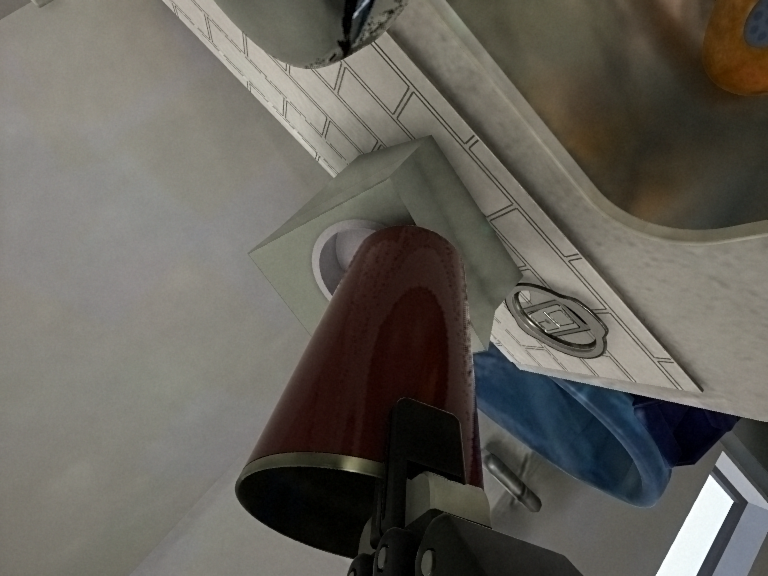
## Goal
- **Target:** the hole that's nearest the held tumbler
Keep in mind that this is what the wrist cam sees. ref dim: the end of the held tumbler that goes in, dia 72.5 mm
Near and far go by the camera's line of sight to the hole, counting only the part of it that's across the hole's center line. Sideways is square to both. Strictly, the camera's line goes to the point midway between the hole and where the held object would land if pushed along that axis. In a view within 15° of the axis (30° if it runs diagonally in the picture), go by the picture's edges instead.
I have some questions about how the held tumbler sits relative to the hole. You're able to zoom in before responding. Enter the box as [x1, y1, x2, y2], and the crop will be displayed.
[110, 116, 570, 576]
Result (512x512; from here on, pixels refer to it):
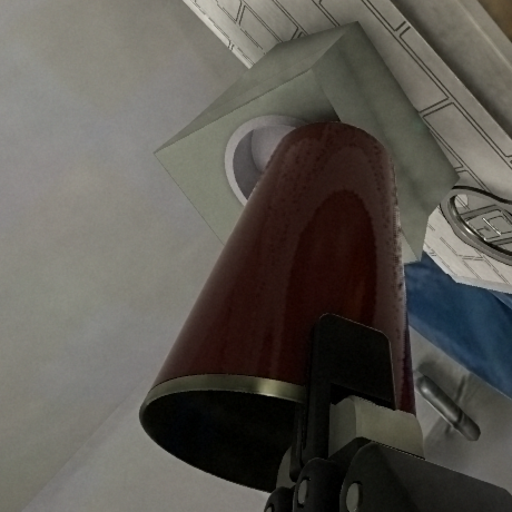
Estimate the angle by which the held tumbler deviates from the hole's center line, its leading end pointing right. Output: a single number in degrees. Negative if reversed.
-11
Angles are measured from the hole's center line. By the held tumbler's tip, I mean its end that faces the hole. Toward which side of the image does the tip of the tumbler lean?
Left
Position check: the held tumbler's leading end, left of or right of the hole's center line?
right
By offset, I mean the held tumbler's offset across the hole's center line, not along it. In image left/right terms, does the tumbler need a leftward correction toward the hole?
Yes
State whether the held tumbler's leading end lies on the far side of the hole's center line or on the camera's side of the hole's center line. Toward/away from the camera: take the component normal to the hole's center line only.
camera's side
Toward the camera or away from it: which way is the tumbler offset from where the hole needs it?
Toward
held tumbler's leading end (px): [331, 173]
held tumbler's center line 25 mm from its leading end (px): [325, 203]
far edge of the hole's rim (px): [265, 216]
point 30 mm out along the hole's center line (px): [267, 208]
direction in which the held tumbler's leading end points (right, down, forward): [0.17, -0.65, 0.74]
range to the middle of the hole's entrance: 26.1 cm
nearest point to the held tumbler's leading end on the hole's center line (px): [282, 186]
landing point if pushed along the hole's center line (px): [335, 166]
